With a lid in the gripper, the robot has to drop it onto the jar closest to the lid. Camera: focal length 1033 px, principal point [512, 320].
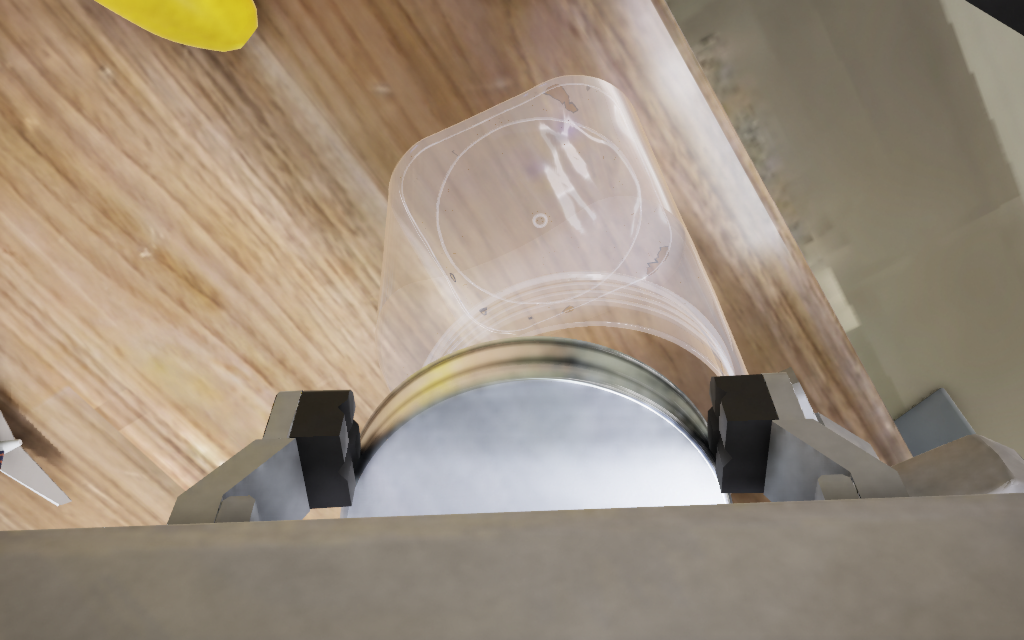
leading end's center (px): [535, 504]
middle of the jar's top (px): [584, 460]
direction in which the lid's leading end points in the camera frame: [0.01, -0.44, 0.90]
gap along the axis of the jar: 13 mm
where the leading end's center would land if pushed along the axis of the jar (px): [531, 465]
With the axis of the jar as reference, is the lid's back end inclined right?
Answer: no
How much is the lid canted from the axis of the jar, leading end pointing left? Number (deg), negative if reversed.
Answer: -2.9
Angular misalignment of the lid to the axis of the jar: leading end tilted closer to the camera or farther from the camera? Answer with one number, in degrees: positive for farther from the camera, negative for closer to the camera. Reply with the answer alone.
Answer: 6.3
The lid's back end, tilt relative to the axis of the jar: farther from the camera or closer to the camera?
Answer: closer
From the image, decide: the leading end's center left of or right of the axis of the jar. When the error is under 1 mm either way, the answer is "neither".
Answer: left
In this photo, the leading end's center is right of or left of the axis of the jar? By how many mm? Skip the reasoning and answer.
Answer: left, 12 mm
